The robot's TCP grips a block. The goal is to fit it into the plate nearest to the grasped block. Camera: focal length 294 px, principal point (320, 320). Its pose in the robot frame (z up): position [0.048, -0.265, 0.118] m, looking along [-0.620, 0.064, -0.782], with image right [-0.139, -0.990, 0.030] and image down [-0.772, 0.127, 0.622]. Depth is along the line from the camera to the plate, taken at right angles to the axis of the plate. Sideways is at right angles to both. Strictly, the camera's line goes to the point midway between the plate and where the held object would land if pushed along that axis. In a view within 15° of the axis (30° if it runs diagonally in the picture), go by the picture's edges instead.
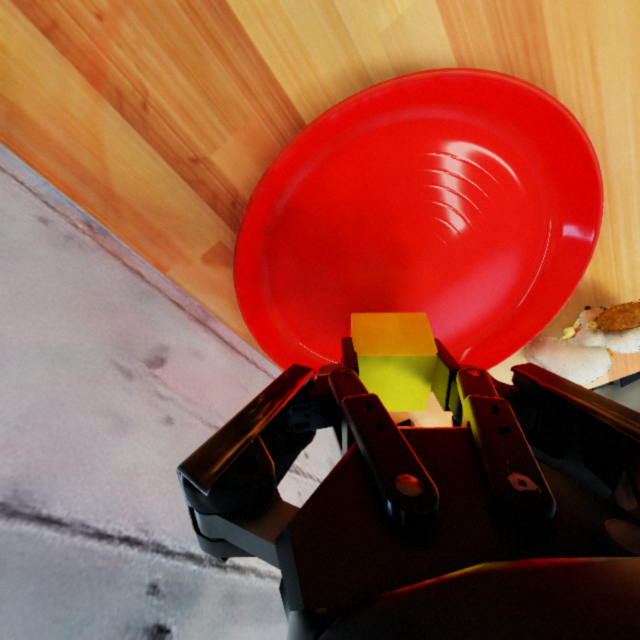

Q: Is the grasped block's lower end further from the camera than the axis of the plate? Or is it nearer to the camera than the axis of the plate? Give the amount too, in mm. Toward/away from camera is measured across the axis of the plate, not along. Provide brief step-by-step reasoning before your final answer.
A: Leading end at (385, 342), plate at (408, 293)
Gap along the axis ≈ 6.8 mm
Pushed straight in, it lands at (382, 334)
Its miss has a component of 29.7 px further from the camera
Scale that way ≈ 1.35 px/mm
Offset = 29.7 / 1.35 = 22.0 mm
Answer: Further, 22.0 mm
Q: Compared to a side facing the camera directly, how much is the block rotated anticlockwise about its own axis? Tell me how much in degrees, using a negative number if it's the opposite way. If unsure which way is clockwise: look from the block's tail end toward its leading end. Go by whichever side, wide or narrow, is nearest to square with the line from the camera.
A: -19
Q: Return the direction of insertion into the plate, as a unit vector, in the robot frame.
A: [0.00, 0.00, -1.00]
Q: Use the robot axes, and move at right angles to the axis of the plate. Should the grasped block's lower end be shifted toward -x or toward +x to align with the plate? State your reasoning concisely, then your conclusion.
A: Move to the right ≈ 20.7 mm, along [0.28, -0.96, 0.00]
Move further from the camera ≈ -22.0 mm, along [-0.96, -0.28, 0.00]
x: 20.7 × 0.28 + -22.0 × -0.96 = 26.9 mm
Answer: +x
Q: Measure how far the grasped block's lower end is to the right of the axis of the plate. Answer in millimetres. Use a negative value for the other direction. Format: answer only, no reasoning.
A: -20.7
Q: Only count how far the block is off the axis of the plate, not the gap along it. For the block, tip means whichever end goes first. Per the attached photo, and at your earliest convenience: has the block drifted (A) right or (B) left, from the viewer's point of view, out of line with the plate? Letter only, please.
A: B
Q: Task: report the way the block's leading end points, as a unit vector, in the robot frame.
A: [-0.14, -0.03, -0.99]
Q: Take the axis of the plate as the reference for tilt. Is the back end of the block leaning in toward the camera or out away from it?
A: toward
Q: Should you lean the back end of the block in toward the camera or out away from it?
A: away
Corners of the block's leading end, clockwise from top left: (351, 312), (426, 312), (415, 368), (349, 368)
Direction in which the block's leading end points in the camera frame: [0.02, -0.51, 0.86]
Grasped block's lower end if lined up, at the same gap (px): (411, 300)
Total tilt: 8°
